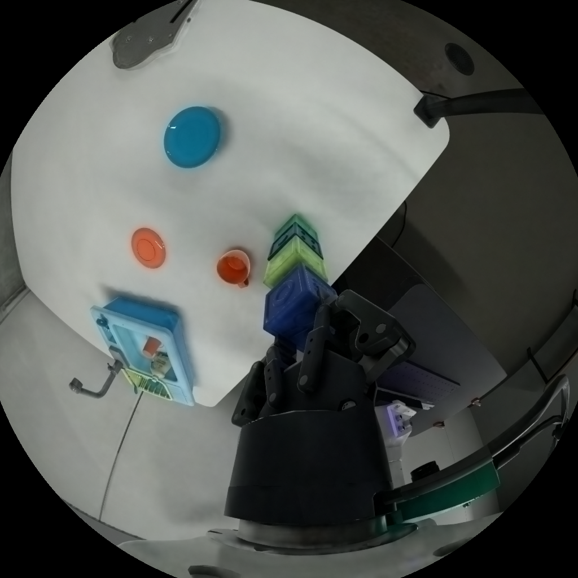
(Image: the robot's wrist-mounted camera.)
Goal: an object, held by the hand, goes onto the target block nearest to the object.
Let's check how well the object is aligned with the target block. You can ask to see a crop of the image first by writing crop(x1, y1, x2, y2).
crop(220, 220, 370, 370)
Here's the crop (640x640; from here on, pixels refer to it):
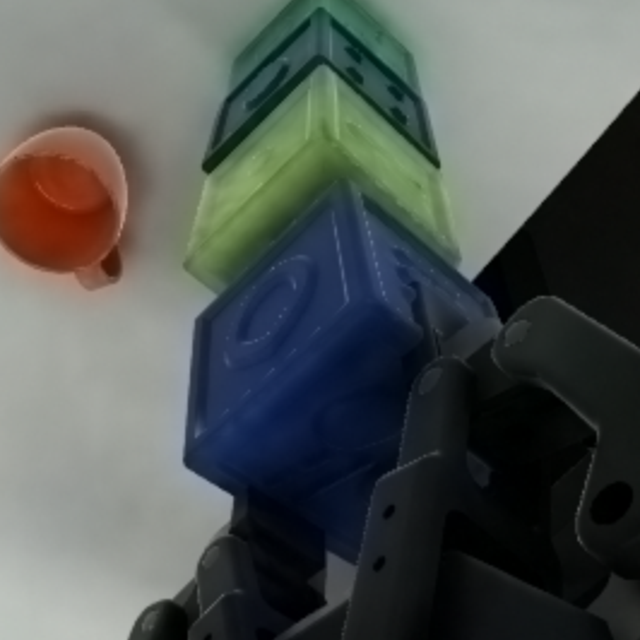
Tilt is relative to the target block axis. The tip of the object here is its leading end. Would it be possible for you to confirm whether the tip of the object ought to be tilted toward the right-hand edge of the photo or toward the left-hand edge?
It ought to be tilted toward the right-hand edge.
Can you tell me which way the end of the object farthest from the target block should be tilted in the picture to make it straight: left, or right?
Left
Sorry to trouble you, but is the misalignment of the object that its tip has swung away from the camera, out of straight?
Yes
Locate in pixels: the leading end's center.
(344, 309)
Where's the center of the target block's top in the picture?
(322, 267)
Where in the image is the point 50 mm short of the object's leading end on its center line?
(366, 443)
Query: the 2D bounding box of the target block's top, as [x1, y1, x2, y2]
[179, 135, 466, 379]
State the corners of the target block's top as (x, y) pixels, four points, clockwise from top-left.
(179, 270), (320, 135), (466, 265), (323, 379)
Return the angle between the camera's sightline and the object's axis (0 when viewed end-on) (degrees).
34 deg
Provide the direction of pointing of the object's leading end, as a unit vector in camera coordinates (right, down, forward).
[-0.04, -0.53, 0.84]
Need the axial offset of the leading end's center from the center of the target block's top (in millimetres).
16.9 mm
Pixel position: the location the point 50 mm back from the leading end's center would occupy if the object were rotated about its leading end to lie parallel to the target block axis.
(346, 449)
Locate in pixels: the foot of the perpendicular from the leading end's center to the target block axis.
(322, 304)
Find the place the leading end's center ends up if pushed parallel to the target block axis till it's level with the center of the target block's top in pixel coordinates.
(344, 272)
